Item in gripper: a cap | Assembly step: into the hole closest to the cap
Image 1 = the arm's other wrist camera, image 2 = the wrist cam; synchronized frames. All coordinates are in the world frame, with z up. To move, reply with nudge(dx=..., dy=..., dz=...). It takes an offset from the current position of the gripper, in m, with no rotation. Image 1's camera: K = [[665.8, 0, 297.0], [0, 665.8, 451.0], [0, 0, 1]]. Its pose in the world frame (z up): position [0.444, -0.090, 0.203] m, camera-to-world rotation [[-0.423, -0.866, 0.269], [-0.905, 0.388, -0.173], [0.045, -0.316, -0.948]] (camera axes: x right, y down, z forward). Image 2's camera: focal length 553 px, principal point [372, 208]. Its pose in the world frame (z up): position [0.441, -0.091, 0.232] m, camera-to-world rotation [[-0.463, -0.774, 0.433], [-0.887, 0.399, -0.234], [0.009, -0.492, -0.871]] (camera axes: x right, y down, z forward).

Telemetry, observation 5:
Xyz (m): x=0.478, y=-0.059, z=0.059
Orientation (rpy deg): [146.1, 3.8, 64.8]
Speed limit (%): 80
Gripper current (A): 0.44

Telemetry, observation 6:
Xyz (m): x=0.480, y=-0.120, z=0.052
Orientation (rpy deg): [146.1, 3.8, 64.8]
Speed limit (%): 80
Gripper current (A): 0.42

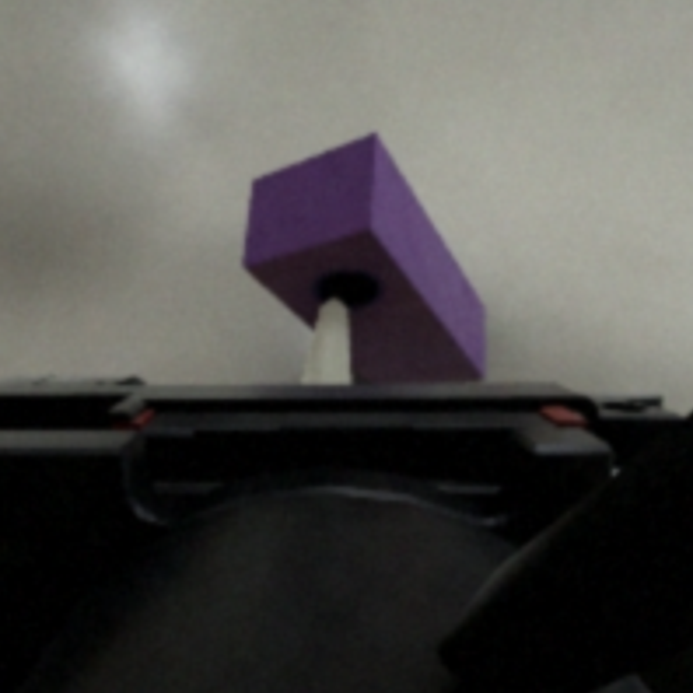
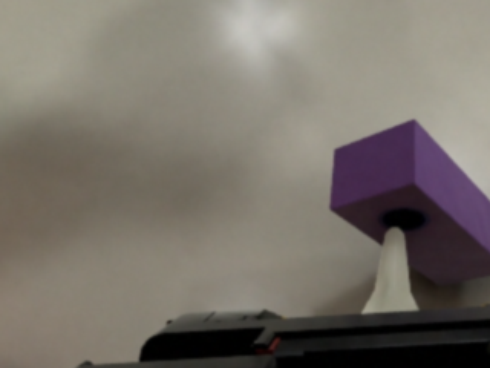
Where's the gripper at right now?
x=0.480, y=-0.120, z=0.052

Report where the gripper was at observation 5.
x=0.478, y=-0.059, z=0.059
